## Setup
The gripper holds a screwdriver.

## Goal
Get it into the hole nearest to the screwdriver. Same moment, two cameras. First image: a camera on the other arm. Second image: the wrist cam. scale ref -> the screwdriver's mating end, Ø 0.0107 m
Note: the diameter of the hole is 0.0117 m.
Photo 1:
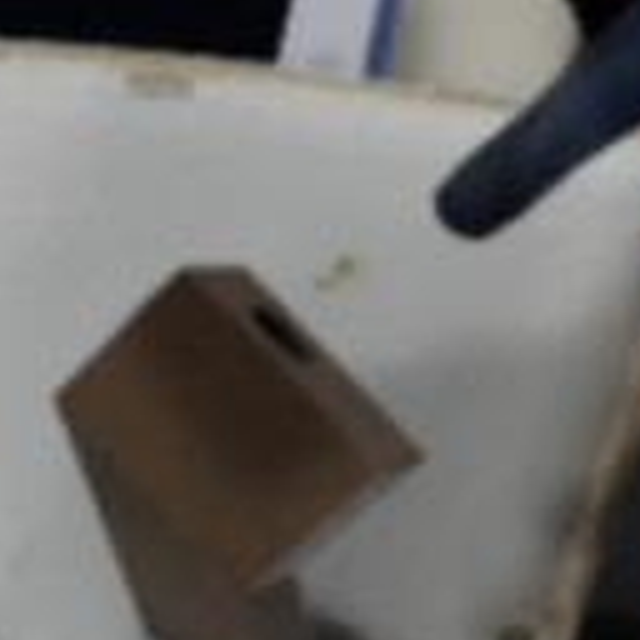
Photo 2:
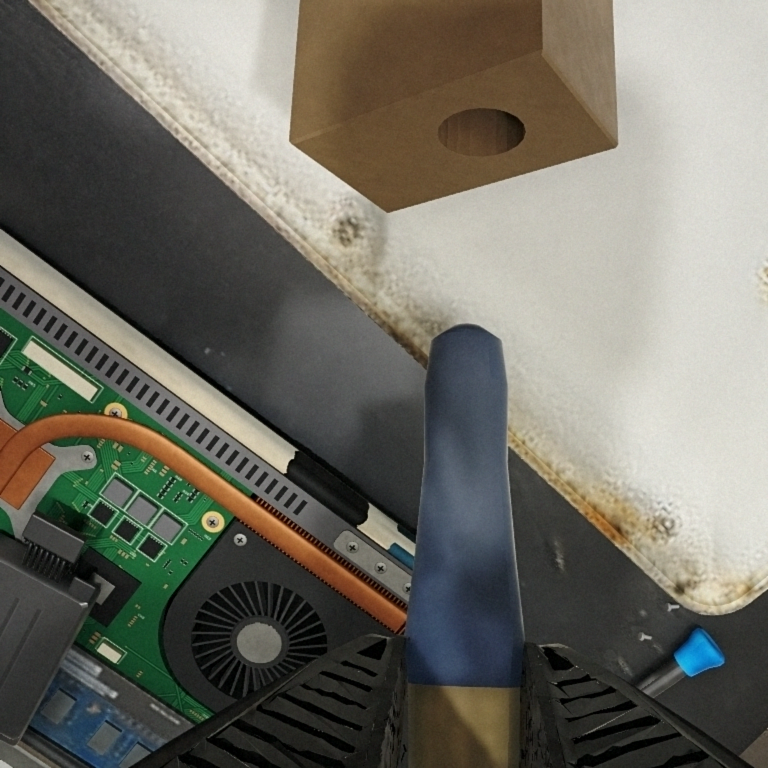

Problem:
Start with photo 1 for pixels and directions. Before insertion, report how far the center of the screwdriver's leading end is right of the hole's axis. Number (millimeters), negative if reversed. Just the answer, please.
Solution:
+3.8
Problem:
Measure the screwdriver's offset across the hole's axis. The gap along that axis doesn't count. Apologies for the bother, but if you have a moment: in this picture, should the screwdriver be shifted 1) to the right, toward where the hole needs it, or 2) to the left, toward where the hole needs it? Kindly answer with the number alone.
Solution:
2
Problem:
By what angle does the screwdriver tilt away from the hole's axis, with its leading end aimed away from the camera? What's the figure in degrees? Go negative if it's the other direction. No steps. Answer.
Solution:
-0.7
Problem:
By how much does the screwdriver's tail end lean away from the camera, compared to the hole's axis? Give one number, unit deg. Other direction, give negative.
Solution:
+0.7
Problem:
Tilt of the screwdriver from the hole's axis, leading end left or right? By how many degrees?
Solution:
left, 0.2°
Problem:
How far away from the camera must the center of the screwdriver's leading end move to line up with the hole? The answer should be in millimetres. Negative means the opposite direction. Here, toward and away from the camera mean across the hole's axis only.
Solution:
-1.9
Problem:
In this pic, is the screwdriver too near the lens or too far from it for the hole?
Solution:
Too far
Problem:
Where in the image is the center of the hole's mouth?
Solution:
[283, 336]
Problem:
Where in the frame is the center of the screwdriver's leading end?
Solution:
[447, 226]
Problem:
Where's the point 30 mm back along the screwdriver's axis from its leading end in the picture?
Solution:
[617, 84]
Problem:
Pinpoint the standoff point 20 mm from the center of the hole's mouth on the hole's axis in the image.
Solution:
[389, 239]
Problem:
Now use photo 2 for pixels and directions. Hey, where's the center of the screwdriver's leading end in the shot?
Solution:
[466, 328]
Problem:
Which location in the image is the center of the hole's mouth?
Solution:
[481, 133]
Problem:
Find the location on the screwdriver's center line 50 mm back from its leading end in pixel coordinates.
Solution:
[463, 737]
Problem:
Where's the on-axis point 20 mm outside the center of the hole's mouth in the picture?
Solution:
[479, 270]
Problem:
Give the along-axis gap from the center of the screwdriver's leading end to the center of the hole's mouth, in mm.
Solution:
26.6 mm
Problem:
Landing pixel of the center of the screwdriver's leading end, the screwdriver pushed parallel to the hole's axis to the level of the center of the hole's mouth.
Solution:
[469, 149]
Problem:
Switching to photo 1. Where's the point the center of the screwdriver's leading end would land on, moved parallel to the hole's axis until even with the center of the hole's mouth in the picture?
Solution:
[305, 352]
